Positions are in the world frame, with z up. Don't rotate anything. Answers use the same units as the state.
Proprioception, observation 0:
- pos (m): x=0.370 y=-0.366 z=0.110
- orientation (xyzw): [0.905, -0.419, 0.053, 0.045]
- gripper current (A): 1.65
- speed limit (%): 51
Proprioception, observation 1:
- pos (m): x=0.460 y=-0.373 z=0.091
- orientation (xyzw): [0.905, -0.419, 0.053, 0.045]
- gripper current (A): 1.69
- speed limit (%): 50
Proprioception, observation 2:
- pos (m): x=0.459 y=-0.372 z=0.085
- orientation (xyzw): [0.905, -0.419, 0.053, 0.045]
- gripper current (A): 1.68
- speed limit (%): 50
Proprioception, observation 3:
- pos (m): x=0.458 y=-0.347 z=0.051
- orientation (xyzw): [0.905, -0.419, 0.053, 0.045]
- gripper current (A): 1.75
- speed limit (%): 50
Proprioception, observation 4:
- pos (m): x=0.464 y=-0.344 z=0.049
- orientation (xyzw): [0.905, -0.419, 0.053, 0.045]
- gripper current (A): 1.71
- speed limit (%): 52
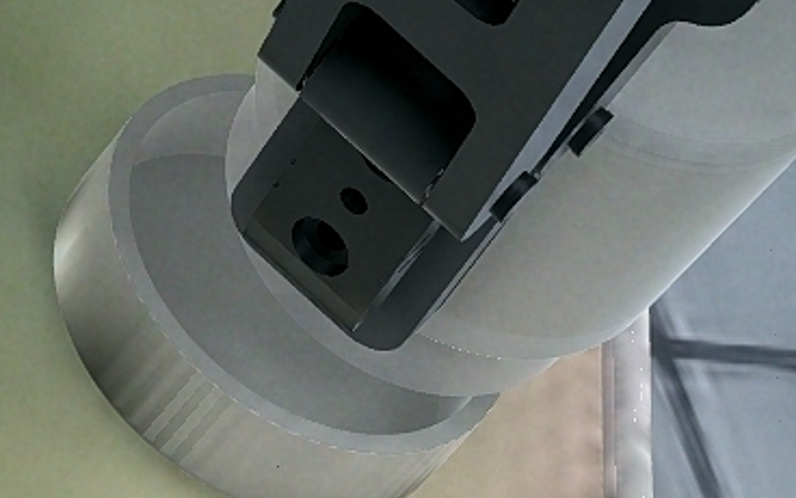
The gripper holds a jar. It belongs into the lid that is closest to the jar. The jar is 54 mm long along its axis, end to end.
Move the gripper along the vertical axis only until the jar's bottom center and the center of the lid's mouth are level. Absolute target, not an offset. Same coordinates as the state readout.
x=0.464 y=-0.344 z=0.044

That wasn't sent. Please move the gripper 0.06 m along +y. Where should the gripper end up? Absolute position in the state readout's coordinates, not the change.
x=0.464 y=-0.284 z=0.049
